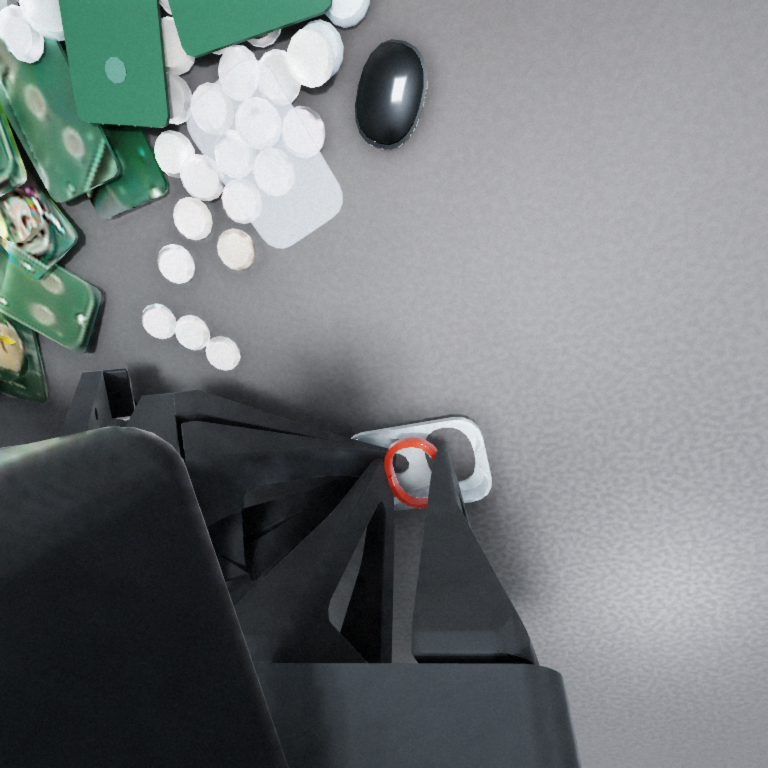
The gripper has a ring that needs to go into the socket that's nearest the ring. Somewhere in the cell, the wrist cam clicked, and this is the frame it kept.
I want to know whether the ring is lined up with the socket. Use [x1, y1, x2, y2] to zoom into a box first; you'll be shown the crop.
[270, 320, 570, 620]
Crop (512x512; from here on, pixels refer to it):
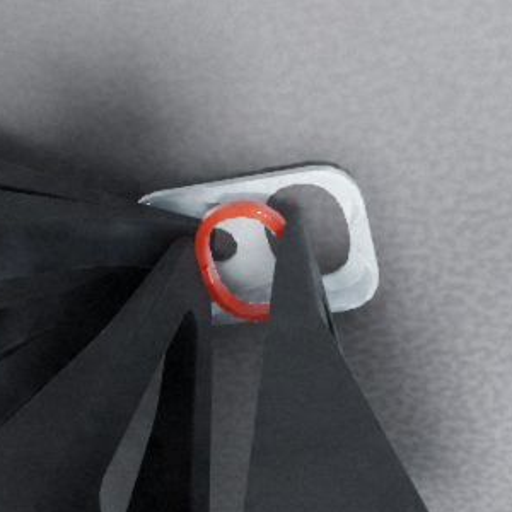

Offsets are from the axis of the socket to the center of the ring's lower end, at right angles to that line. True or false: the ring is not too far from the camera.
True

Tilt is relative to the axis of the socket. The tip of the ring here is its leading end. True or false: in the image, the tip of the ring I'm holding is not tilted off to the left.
True

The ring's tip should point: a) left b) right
a

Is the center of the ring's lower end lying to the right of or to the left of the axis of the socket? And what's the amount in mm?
0.0 mm
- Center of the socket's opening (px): [250, 253]
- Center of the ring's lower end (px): [250, 257]
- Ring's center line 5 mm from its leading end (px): [247, 270]
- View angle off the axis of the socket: 34°
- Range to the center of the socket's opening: 16.3 cm
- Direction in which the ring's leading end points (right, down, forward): [0.21, -0.36, 0.91]
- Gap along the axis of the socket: 4.7 mm
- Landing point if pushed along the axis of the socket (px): [252, 245]
